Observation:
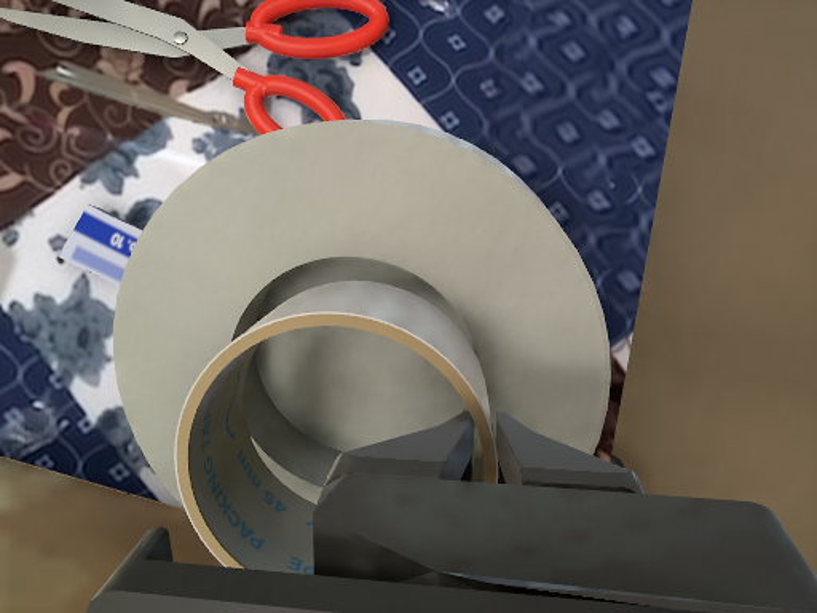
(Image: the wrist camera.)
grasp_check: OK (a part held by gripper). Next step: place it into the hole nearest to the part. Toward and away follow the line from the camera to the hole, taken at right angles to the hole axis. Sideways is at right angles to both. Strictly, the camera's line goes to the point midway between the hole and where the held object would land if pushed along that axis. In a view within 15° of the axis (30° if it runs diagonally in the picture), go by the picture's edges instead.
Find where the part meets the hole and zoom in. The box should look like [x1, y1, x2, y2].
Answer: [130, 153, 590, 613]
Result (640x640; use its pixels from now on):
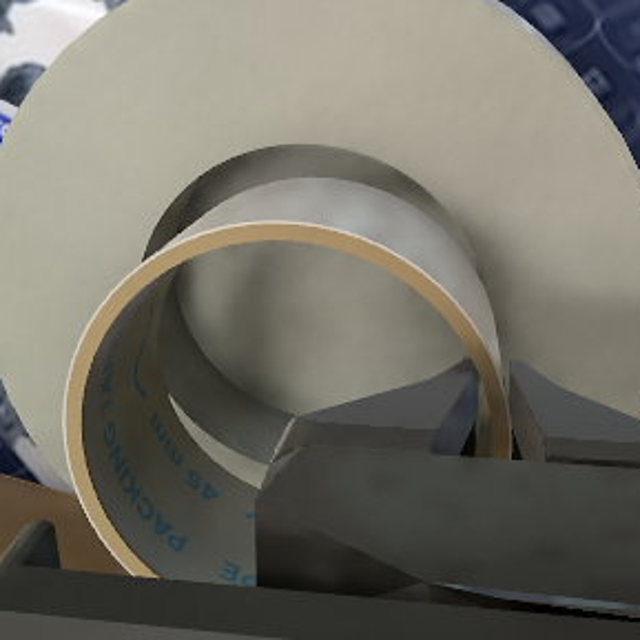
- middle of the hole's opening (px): (310, 318)
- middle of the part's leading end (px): (318, 353)
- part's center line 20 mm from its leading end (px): (305, 387)
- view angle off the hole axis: 26°
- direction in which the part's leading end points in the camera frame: [0.06, -0.21, 0.98]
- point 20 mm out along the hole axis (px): (293, 356)
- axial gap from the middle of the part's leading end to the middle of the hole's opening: 6.4 mm
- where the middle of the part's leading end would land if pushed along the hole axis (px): (323, 341)
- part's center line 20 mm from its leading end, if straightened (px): (302, 395)

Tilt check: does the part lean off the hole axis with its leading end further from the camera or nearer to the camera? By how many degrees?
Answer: 5° further

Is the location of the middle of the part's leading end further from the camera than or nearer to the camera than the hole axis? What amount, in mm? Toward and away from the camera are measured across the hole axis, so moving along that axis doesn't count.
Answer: 4.3 mm further
